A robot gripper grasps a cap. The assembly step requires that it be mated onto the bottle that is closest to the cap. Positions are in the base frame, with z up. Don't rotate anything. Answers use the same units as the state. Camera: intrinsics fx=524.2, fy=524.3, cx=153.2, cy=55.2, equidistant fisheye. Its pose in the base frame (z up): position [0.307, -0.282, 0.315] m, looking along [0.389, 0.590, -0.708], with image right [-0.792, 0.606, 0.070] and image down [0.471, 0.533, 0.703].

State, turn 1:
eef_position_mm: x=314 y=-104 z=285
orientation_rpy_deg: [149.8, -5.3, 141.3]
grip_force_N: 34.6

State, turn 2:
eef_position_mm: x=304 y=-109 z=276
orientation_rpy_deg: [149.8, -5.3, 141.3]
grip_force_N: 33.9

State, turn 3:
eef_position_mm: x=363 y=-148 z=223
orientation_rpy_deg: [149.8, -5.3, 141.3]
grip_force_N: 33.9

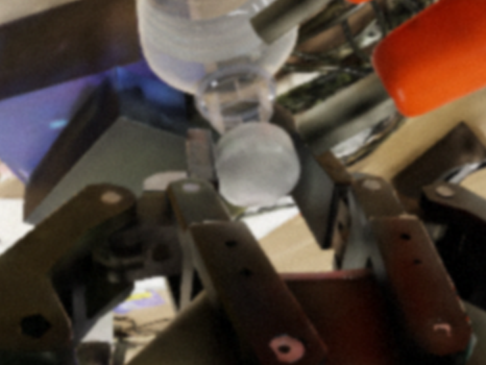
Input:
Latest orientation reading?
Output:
[149.8, -5.3, 141.3]
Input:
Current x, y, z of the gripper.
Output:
x=363 y=-148 z=223
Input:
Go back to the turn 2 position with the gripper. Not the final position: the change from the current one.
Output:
x=-59 y=39 z=53
